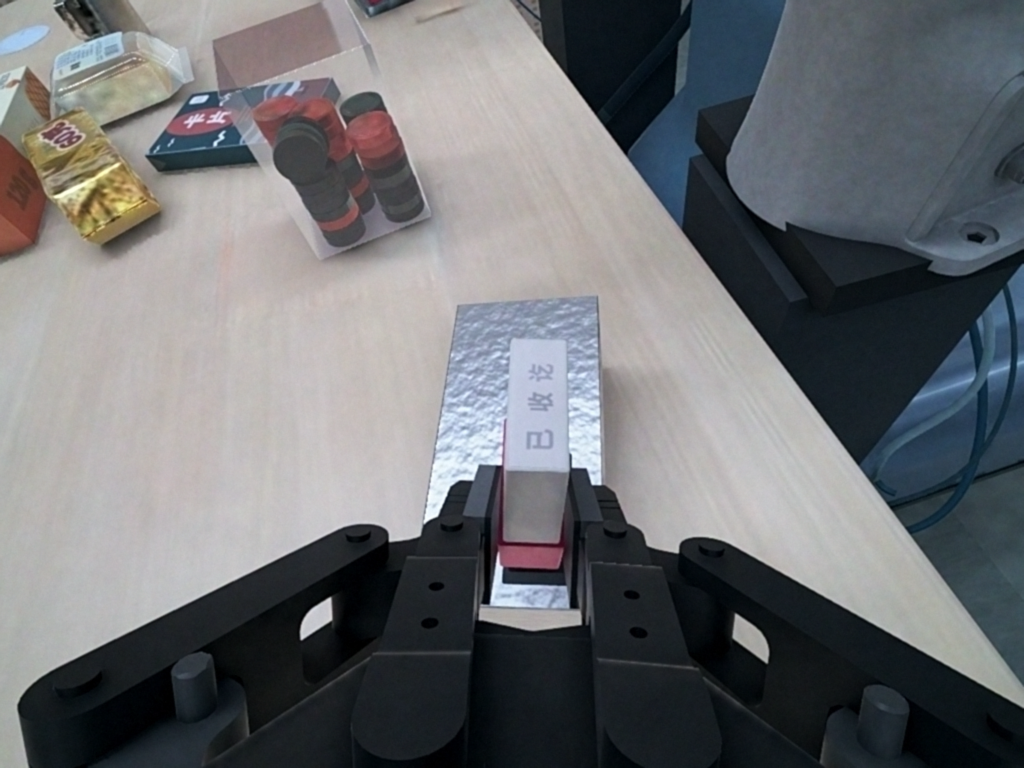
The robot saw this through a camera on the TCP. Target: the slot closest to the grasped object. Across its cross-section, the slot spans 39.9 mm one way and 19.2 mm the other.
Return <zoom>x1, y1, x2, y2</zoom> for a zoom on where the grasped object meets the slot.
<zoom>340, 340, 650, 650</zoom>
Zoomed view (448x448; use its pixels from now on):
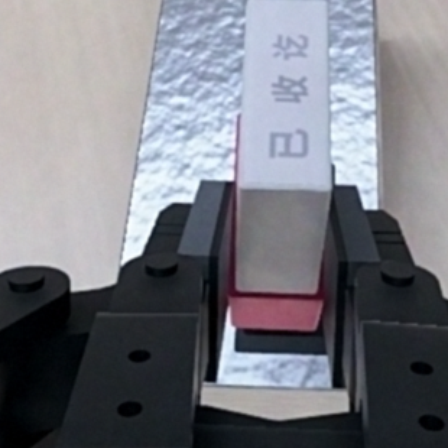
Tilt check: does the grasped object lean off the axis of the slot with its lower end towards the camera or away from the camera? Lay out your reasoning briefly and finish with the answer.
Lower end at (275, 239)
50 mm back along its center line: (282, 133)
If it were straight, that would be at (232, 128)
The difference has a component of 19.9 px towards the camera
At about 5.22 px/mm, that's 19.9 / 5.22 = 3.8 mm
Its top leans asin(3.8 / 50) = 4° that way, so its lower end points away from the camera
So: Away
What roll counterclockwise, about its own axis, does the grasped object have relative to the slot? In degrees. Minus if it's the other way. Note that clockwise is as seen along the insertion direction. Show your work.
Across its lower end, its midline runs from (234, 238) to (315, 241)
Matched to the slot, that would run from (234, 236) to (315, 242)
So it's rolled about 2° counterclockwise
So: 2
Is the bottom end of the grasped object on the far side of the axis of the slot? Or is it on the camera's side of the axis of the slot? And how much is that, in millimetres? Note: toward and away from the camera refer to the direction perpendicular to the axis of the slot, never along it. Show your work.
Lower end at (275, 239), slot at (287, 252)
Gap along the axis ≈ 21.7 mm
Pushed straight in, it lands at (288, 272)
Its miss has a component of 19.3 px towards the camera
Scale that way ≈ 3.98 px/mm
Offset = 19.3 / 3.98 = 4.8 mm
So: 4.8 mm to the camera's side
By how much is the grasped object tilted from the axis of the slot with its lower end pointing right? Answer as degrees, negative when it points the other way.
-9
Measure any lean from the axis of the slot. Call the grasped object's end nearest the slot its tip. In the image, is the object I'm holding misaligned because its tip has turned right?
No
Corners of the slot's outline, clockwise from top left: (253, 178), (327, 177), (325, 337), (242, 335)
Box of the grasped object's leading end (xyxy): [230, 158, 316, 331]
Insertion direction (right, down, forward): [0.17, 0.55, 0.82]
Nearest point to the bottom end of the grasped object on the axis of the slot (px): (274, 217)
